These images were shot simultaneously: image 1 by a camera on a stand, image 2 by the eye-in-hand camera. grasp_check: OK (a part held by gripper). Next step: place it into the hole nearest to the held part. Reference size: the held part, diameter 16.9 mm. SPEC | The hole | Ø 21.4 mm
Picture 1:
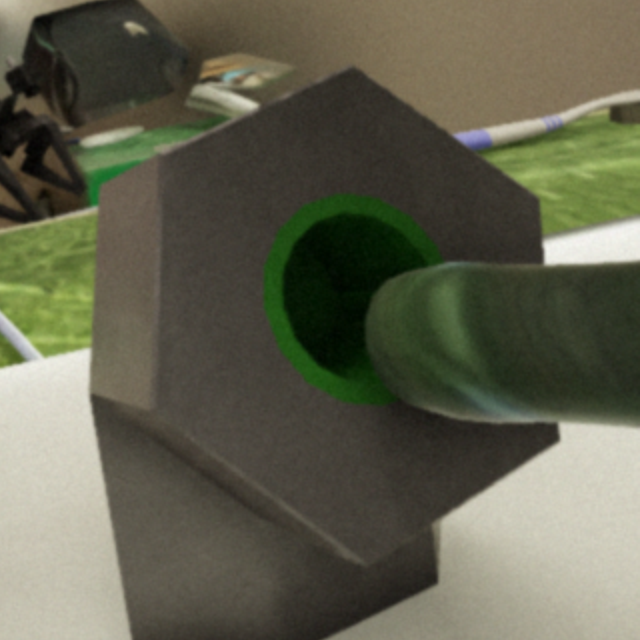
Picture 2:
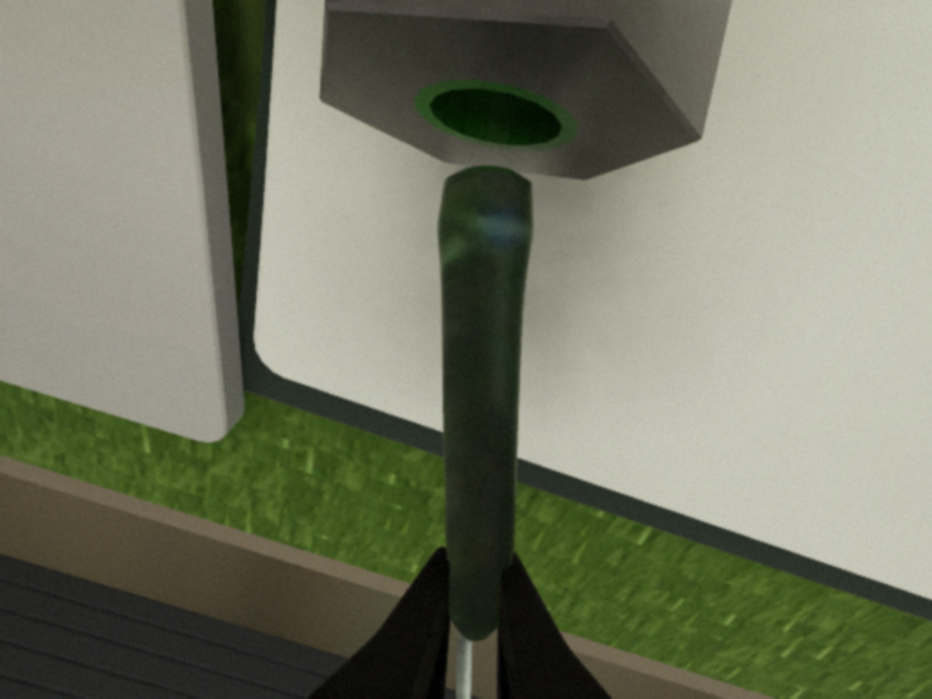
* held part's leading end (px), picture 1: [405, 339]
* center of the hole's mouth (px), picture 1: [360, 296]
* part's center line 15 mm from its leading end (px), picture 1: [510, 341]
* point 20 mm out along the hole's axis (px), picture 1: [461, 291]
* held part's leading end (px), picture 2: [486, 171]
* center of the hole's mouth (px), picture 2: [495, 120]
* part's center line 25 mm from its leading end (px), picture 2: [483, 314]
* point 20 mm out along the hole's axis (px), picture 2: [473, 243]
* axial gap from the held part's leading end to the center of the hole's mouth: 0.7 cm
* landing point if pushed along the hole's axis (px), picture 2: [494, 132]
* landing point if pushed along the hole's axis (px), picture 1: [374, 338]
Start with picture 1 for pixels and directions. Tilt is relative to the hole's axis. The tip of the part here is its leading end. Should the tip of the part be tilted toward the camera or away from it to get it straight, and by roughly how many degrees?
Away from the camera, 9°
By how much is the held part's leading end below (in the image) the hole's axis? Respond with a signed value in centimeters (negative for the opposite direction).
+0.5
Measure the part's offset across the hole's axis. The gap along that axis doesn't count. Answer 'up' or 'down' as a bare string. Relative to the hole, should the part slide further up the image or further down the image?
up
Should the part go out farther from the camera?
No
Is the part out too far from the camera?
Yes
